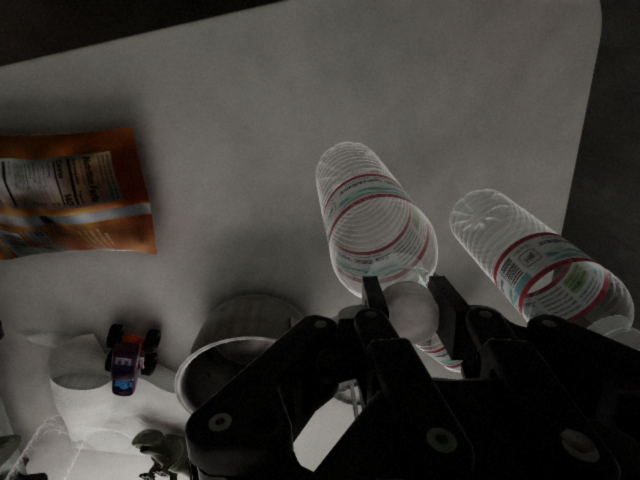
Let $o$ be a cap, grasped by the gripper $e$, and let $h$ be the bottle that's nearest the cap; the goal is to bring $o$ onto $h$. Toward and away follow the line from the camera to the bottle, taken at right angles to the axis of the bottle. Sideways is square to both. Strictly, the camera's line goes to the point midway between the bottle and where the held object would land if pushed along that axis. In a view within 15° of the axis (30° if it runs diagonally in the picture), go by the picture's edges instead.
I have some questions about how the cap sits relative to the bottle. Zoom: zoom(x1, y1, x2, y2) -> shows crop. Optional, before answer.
zoom(340, 230, 470, 360)
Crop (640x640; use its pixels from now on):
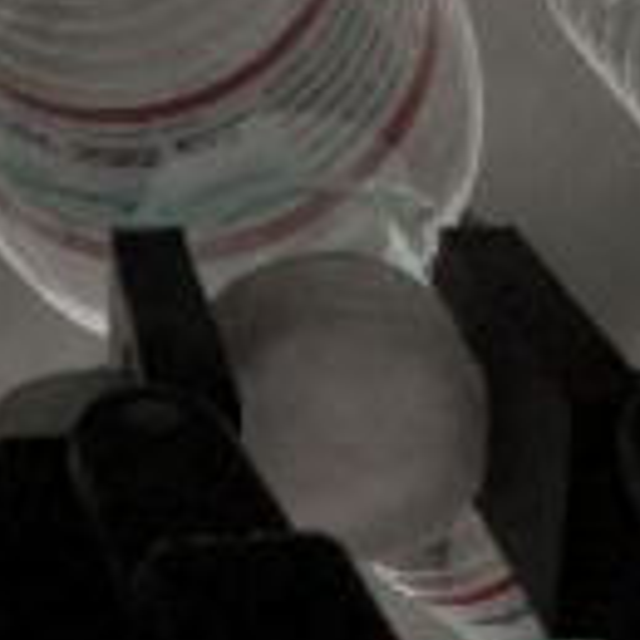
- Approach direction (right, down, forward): [-0.08, -0.50, 0.86]
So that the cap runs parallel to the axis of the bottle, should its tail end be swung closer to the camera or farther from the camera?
Farther
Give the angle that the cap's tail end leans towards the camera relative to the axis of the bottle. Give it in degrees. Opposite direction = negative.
15
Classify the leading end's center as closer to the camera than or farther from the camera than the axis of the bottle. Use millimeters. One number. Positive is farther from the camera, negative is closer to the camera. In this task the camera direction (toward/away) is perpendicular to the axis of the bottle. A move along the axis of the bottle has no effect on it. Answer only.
0.1
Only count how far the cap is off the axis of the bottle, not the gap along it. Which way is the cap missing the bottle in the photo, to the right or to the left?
It's missing it to the left.
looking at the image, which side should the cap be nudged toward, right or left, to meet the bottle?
right
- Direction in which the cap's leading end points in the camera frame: [0.04, -0.30, 0.95]
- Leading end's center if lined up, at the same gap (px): (335, 376)
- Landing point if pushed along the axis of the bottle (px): (282, 298)
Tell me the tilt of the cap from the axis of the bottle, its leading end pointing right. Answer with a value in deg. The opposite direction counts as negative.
1
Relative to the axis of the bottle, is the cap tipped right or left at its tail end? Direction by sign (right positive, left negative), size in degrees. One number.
-1
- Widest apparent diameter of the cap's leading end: 293 px
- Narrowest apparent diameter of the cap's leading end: 254 px
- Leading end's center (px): (320, 383)
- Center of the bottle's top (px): (296, 292)
